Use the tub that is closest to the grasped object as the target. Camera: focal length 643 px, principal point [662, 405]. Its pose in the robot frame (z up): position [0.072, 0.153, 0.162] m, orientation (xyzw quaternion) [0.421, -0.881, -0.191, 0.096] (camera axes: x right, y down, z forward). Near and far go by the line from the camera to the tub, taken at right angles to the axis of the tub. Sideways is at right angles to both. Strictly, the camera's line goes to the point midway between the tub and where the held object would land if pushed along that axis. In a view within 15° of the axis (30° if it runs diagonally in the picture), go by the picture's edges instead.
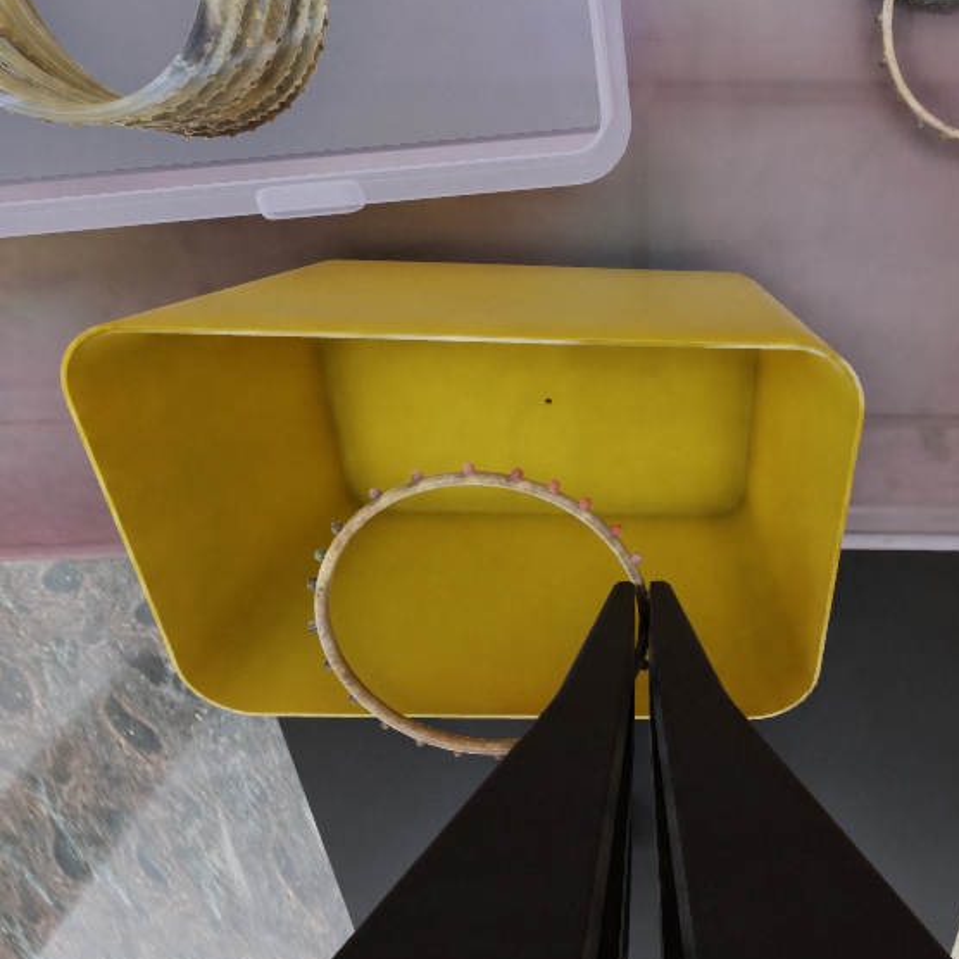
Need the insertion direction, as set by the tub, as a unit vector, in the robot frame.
[0.00, 0.00, -1.00]

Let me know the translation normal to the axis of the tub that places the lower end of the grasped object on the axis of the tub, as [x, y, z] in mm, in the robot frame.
[5.7, -2.2, 0.0]

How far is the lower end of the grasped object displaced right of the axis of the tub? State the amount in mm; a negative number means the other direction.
+3.9

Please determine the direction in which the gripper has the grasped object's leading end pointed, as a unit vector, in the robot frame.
[-0.07, 0.07, -0.99]

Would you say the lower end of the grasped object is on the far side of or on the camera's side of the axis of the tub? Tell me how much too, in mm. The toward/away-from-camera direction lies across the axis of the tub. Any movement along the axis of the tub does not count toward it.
4.8 mm to the far side

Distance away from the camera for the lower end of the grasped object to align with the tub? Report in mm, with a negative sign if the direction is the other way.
-4.8

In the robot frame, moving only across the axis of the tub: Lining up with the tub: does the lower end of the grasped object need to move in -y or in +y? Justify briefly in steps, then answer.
Move right ≈ -3.9 mm, along [-0.87, -0.49, 0.00]
Move away from the camera ≈ -4.8 mm, along [-0.49, 0.87, 0.00]
y: -3.9 × -0.49 + -4.8 × 0.87 = -2.3 mm
Answer: -y

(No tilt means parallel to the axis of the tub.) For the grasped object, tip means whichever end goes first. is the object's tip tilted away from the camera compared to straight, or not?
yes

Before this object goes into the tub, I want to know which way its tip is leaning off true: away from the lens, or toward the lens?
Away from the lens

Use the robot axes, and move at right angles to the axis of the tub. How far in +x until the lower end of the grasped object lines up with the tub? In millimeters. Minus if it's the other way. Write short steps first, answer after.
Move right ≈ -3.9 mm, along [-0.87, -0.49, 0.00]
Move away from the camera ≈ -4.8 mm, along [-0.49, 0.87, 0.00]
x: -3.9 × -0.87 + -4.8 × -0.49 = 5.7 mm
Answer: +5.7

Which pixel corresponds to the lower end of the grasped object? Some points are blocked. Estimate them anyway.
[487, 618]

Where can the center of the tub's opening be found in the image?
[486, 552]

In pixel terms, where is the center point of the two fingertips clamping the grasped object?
[642, 608]

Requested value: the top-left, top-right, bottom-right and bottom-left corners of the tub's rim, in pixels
[50, 328], [867, 348], [804, 716], [195, 707]

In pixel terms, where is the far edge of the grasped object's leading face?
[441, 743]

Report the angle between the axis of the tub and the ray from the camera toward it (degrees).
40

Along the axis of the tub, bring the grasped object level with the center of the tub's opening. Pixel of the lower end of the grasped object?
[500, 578]
